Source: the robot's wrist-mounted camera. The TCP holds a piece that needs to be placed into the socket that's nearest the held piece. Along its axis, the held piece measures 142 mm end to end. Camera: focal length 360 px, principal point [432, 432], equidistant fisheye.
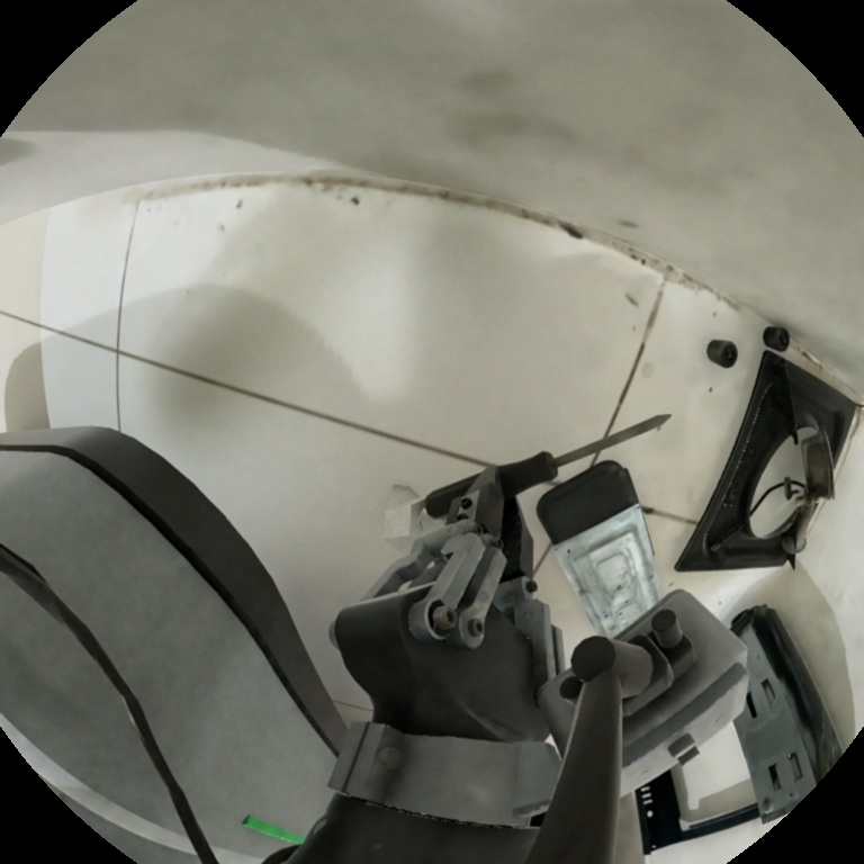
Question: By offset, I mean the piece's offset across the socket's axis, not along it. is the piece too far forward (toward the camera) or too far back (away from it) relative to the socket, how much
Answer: too far back, 2 mm

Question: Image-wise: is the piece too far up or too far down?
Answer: Too far up

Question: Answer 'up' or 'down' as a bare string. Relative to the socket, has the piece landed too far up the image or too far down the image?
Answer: up

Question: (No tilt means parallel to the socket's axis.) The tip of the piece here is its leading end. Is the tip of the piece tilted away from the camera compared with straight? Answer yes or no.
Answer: no

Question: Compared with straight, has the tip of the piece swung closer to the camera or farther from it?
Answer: closer

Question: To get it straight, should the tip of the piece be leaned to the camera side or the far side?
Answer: Lean it 9° to the far side.

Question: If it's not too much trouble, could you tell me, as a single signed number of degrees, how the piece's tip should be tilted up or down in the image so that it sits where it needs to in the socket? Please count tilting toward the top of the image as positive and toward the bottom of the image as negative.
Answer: +4°

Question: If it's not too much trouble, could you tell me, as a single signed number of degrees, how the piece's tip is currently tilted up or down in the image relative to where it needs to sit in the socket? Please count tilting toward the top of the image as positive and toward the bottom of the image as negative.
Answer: -4°
